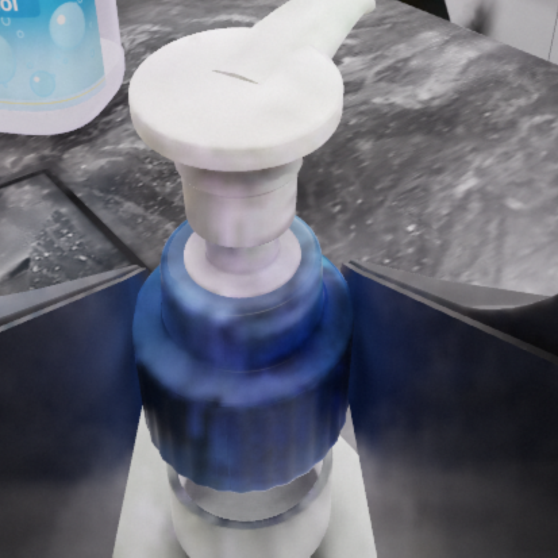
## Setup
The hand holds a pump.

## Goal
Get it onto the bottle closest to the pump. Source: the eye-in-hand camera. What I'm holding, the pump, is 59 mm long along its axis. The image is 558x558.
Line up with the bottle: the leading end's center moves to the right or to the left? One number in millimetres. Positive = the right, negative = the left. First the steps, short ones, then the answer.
Leading end at (248, 398), bottle at (250, 451)
Gap along the axis ≈ 12.8 mm
Pushed straight on, it lands at (250, 454)
Its miss has a component of 0.5 px to the left
Scale that way ≈ 6.33 px/mm
Offset = 0.5 / 6.33 = 0.1 mm
So: 0.1
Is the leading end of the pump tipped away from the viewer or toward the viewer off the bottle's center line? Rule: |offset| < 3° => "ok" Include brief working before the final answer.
If it were straight, the pump would be seen about 41° from end-on
It's seen about 34° from end-on
Its top leans 41 - 34 = 7° toward the viewer, so its leading end points away from the viewer
So: Away
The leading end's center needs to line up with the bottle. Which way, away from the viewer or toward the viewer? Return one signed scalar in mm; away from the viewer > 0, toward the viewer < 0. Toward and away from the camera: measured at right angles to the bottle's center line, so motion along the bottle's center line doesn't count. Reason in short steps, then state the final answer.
Leading end at (248, 398), bottle at (250, 451)
Gap along the axis ≈ 12.8 mm
Pushed straight on, it lands at (250, 454)
Its miss has a component of 2.4 px toward the viewer
Scale that way ≈ 5.4 px/mm
Offset = 2.4 / 5.4 = 0.4 mm
So: 0.4
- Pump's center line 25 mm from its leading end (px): (244, 286)
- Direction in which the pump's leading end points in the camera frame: [-0.04, 0.80, 0.60]
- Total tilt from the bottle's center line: 7°
